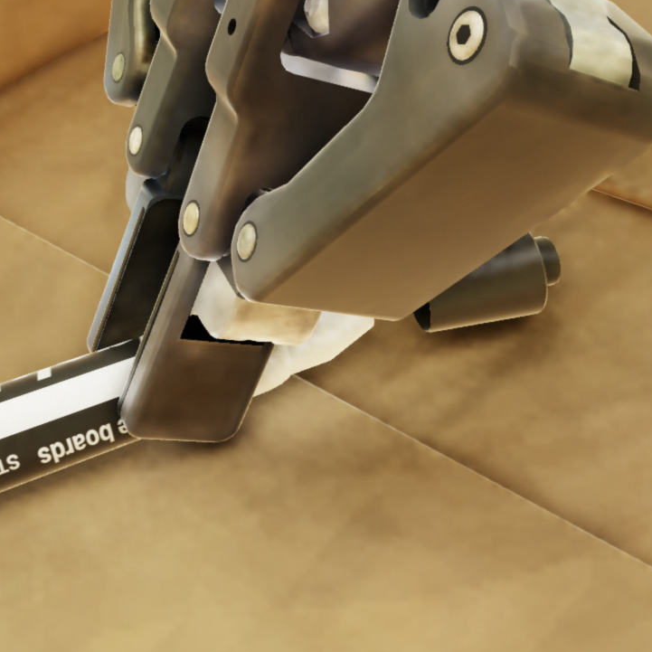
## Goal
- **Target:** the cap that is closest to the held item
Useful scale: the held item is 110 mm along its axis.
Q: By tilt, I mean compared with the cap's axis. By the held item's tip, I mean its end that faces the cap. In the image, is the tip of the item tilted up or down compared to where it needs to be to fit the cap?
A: up
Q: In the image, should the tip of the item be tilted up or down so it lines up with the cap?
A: down
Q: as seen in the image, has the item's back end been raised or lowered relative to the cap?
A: it's been lowered.
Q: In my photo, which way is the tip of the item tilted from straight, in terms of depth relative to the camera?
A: Away from the camera
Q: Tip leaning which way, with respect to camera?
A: Away from the camera.
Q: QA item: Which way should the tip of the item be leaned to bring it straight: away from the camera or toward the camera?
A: The tip should be leaned 5.9° toward the camera.
